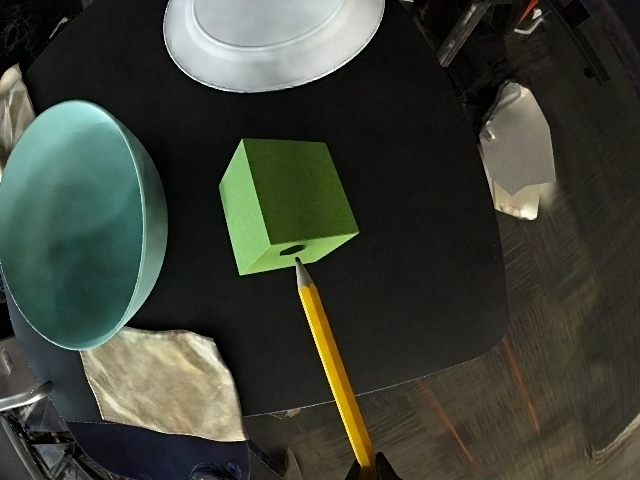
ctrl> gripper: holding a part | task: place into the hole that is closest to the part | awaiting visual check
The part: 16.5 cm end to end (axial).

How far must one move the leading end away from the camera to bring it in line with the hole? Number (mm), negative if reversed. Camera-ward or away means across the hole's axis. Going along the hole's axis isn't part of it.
3

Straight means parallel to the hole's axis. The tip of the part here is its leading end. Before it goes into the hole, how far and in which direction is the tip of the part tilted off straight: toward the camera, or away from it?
5.5° away from the camera

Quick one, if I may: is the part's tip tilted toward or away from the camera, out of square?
Away
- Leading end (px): (296, 257)
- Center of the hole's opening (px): (293, 250)
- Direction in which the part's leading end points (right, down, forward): [-0.32, -0.89, 0.34]
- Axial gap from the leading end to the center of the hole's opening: 4 mm
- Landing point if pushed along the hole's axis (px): (293, 248)
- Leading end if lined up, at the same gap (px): (295, 258)
